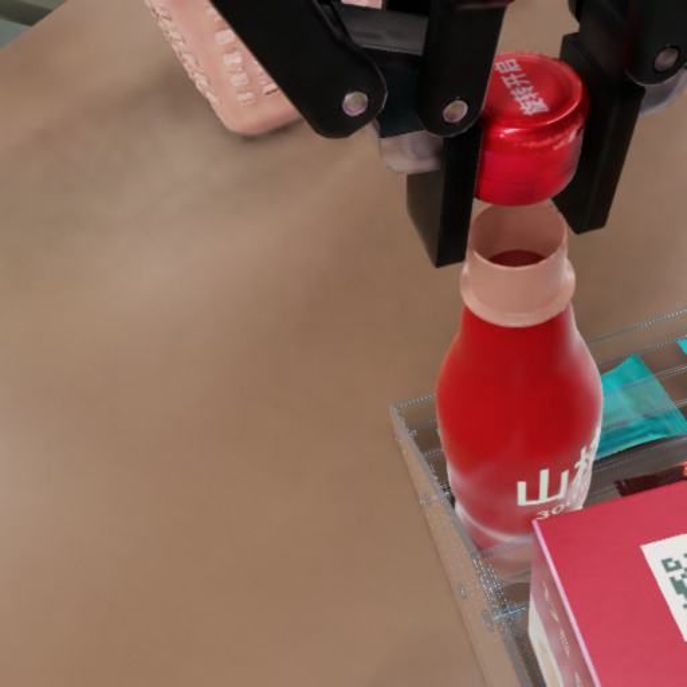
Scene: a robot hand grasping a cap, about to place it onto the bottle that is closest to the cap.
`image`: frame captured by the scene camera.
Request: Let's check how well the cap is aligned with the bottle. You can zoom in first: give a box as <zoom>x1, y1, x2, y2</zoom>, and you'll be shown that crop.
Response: <zoom>360, 10, 650, 300</zoom>
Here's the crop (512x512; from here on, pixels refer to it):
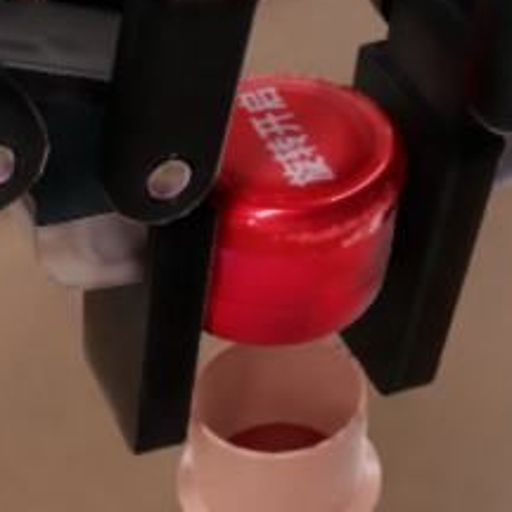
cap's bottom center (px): (265, 267)
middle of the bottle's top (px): (276, 390)
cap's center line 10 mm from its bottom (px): (274, 202)
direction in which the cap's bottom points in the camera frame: [0.08, 0.57, 0.82]
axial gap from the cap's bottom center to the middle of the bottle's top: 17.8 mm
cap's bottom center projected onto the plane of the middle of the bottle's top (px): (266, 369)
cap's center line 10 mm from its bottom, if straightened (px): (265, 202)
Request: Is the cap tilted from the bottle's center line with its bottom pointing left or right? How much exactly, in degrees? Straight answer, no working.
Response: 6 degrees left
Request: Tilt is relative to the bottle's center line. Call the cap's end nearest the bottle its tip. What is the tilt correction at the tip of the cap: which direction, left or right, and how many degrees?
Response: Right, 6°
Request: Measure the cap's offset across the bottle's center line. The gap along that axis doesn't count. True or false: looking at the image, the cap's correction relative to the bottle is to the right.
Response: True
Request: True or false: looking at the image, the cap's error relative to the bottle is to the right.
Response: False
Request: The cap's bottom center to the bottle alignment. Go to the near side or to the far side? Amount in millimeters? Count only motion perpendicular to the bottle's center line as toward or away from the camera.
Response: 3.9 mm to the near side
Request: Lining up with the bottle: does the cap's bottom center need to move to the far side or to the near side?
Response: near side
